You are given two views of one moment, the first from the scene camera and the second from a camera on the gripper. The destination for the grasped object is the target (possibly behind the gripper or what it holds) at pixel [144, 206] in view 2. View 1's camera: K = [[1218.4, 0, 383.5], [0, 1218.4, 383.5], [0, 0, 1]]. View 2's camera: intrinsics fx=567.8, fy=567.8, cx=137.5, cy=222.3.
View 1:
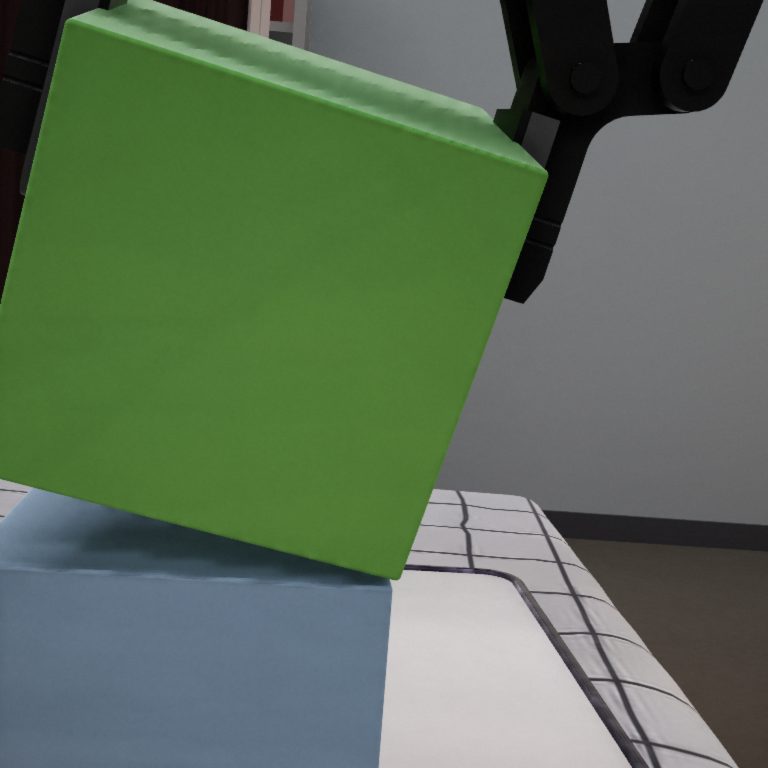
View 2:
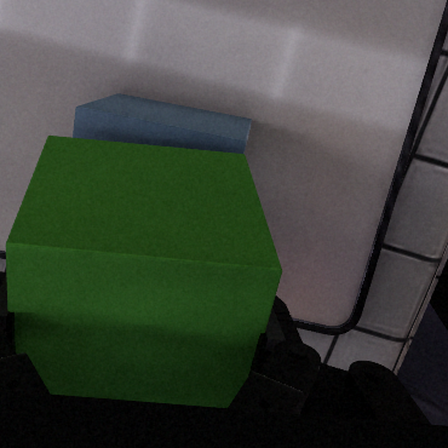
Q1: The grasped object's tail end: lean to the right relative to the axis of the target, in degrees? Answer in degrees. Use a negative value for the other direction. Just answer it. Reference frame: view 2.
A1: 10

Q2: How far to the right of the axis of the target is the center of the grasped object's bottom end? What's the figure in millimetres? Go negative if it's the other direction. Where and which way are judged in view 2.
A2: 0.4

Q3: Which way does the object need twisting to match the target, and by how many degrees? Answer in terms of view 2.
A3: Clockwise, 3°

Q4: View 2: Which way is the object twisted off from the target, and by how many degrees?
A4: Counterclockwise, 3°

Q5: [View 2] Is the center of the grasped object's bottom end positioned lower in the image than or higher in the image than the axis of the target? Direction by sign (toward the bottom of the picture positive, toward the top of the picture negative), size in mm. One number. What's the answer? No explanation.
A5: 3.5

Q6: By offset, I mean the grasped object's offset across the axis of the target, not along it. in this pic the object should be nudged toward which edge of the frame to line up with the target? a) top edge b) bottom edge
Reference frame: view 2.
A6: a

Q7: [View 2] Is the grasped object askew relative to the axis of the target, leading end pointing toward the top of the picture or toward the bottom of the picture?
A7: up

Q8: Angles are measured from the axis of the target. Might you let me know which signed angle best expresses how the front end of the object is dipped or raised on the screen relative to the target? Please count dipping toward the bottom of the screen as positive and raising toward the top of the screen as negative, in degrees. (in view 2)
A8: -14°
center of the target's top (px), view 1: (194, 518)
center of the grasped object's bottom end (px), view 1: (203, 444)
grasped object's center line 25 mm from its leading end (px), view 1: (240, 321)
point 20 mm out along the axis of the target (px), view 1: (201, 415)
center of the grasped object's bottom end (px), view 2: (138, 225)
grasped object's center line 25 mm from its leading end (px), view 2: (136, 262)
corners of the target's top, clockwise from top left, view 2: (74, 104), (249, 139), (211, 303), (54, 265)
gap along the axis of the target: 15.0 mm
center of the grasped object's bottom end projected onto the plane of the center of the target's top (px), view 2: (145, 215)
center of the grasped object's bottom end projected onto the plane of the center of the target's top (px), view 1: (198, 523)

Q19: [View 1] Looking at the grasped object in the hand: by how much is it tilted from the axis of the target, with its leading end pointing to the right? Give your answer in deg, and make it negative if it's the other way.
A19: -12

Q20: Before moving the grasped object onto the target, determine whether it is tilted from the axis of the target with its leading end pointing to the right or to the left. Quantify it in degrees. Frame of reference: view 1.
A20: 12° left

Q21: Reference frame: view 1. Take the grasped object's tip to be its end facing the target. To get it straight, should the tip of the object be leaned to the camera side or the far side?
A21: Lean it 14° to the camera side.

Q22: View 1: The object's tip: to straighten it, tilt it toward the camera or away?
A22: Toward, by 14°.

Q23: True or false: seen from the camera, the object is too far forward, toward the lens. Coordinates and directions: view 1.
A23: True

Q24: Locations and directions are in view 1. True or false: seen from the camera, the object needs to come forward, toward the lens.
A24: False
